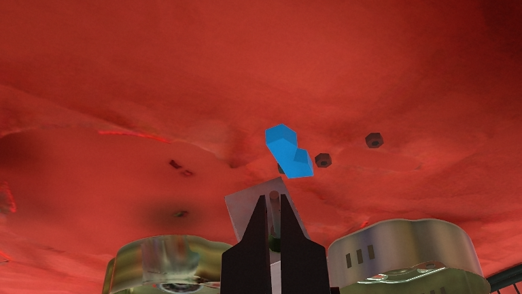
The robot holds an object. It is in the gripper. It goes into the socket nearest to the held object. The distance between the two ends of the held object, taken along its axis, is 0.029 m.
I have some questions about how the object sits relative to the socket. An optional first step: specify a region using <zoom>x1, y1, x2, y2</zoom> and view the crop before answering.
<zoom>220, 170, 320, 270</zoom>
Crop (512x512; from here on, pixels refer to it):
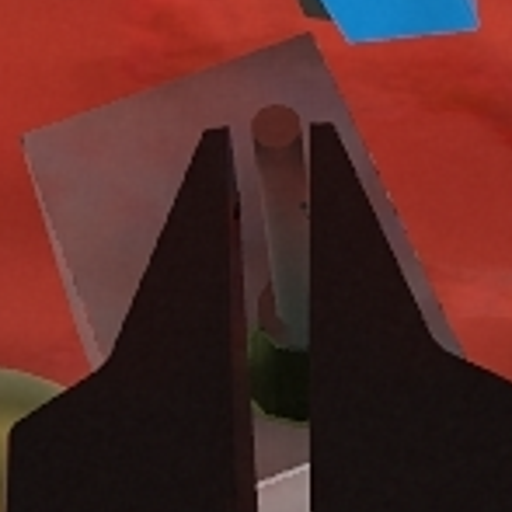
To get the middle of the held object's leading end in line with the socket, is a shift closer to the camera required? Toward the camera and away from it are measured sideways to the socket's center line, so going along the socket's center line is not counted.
yes
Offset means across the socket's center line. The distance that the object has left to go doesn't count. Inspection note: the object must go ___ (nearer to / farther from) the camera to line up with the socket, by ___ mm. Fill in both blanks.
Nearer to, 2.3 mm
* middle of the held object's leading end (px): (300, 322)
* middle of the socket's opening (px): (298, 366)
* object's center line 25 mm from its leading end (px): (279, 154)
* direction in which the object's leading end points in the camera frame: [0.08, 0.59, 0.81]
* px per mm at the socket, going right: 13.3
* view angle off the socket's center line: 27°
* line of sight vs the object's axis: 27°
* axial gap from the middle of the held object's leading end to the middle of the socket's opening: 2.4 mm
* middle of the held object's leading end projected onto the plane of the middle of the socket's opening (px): (302, 337)
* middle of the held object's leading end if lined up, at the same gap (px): (296, 351)
